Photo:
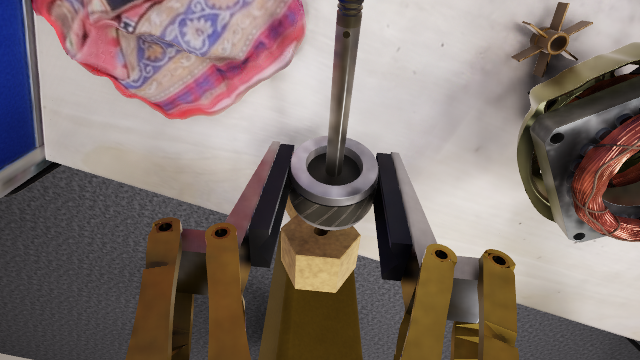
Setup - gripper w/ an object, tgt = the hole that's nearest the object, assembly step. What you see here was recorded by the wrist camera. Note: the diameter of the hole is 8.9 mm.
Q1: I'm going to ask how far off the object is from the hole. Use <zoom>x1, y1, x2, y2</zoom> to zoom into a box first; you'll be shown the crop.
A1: <zoom>280, 150, 380, 250</zoom>
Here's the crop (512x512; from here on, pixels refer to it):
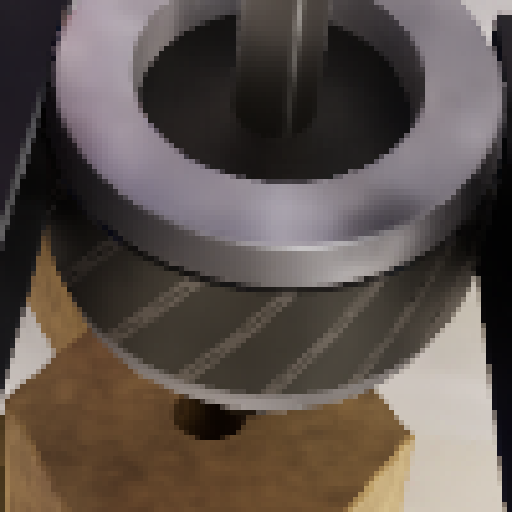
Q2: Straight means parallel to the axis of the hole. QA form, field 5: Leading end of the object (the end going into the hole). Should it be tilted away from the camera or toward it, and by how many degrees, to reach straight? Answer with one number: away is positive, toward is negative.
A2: -14.6°
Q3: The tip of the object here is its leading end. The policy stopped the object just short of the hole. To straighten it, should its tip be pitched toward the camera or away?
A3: Its tip should be pitched toward the camera.
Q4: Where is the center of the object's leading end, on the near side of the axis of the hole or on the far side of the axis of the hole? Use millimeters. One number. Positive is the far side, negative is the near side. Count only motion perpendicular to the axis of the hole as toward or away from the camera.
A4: 0.6
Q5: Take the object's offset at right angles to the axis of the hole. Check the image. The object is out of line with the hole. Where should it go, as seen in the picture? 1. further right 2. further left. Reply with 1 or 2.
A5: 2
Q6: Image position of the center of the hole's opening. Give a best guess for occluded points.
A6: (208, 414)
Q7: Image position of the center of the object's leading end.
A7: (245, 390)
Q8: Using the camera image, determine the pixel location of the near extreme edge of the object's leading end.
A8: (243, 420)
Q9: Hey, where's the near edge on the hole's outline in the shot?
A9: (206, 440)
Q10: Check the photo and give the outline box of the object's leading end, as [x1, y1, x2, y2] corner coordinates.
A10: [211, 362, 280, 420]
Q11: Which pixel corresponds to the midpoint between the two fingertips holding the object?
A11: (275, 66)
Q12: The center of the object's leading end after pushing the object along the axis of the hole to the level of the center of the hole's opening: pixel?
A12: (243, 414)
